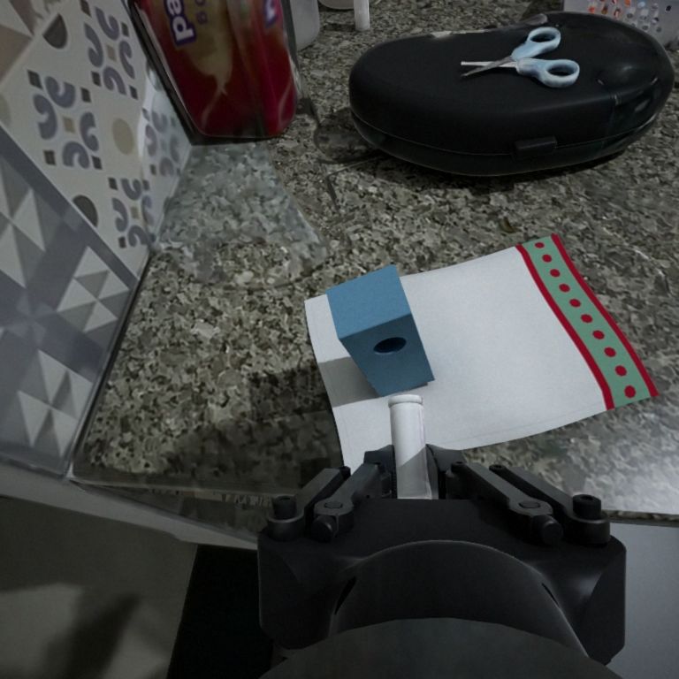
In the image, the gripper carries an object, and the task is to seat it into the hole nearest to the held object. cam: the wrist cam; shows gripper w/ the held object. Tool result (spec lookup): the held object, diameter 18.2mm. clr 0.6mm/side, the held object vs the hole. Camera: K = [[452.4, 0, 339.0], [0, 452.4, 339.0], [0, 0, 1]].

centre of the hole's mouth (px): [389, 346]
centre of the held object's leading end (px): [405, 399]
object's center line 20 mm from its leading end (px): [408, 438]
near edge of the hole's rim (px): [387, 338]
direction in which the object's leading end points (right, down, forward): [-0.01, -0.91, 0.42]

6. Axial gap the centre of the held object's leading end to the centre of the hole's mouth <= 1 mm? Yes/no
no
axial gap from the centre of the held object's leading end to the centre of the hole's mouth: 36 mm
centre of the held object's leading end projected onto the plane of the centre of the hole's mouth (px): [387, 341]
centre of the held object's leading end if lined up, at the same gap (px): [407, 403]

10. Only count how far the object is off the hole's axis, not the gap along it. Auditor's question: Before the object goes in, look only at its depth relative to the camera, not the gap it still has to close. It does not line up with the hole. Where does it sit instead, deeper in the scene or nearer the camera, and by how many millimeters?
Nearer the camera, 6 mm

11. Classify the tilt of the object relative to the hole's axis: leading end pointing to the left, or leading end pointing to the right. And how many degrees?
13° right

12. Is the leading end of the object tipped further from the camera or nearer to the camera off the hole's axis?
nearer

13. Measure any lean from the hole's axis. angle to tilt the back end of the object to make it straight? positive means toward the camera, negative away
+3°
